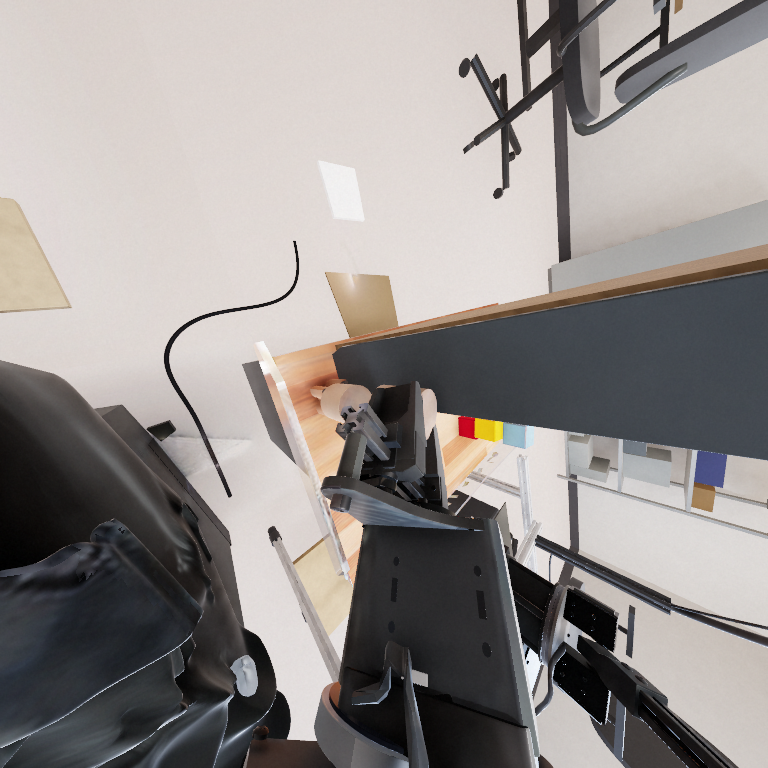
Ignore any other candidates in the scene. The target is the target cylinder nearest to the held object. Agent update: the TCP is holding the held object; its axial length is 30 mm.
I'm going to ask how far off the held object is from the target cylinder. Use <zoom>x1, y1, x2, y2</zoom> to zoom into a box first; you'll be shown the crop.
<zoom>300, 300, 460, 460</zoom>
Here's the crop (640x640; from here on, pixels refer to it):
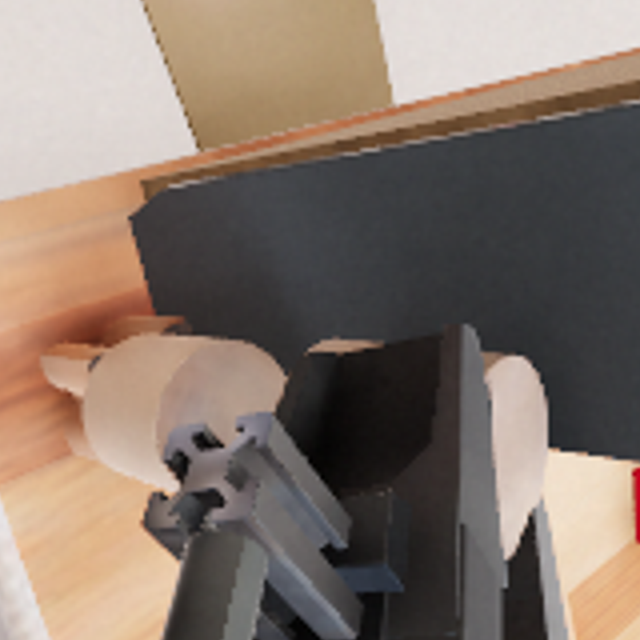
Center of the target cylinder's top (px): [229, 422]
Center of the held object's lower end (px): [328, 431]
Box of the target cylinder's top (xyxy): [155, 339, 295, 504]
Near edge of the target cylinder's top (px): [156, 407]
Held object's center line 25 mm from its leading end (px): [474, 455]
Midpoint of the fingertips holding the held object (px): [437, 416]
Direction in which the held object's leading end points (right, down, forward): [-0.81, -0.07, 0.58]
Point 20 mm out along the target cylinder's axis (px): [296, 436]
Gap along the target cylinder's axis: 27.5 mm
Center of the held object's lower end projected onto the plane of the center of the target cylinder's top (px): [232, 412]
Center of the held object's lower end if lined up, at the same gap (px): [325, 442]
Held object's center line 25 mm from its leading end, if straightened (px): [446, 454]

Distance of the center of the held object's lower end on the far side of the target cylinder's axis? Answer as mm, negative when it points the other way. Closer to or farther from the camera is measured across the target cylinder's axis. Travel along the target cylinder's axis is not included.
0.2

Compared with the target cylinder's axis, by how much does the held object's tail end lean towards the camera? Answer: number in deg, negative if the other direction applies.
-15
